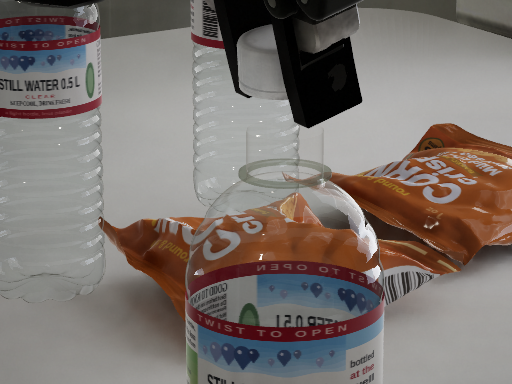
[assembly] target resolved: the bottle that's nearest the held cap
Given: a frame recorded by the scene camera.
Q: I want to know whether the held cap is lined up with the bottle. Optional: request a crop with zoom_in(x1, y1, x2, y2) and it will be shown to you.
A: zoom_in(210, 50, 390, 230)
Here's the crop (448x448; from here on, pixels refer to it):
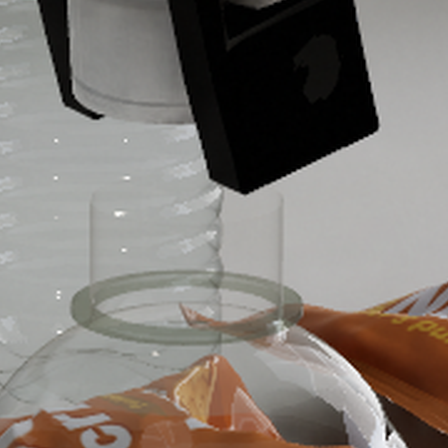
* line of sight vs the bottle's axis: 73 degrees
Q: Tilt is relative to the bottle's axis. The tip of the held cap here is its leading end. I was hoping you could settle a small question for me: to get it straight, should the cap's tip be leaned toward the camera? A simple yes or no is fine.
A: Yes
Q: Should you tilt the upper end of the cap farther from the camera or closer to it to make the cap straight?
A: farther
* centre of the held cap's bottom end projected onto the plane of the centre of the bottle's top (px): x=186, y=319
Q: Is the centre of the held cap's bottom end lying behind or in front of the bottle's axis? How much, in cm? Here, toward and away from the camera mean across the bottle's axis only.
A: in front, 0.84 cm
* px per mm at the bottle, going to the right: 7.9
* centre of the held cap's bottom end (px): x=186, y=81
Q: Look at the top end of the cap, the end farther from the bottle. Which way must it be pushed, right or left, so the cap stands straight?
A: Right
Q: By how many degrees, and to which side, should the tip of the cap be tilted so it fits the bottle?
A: 4° to the left
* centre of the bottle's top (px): x=186, y=300
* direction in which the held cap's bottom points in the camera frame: [0.07, 0.91, 0.41]
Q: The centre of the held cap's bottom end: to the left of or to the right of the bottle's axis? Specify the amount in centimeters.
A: 0.00 cm
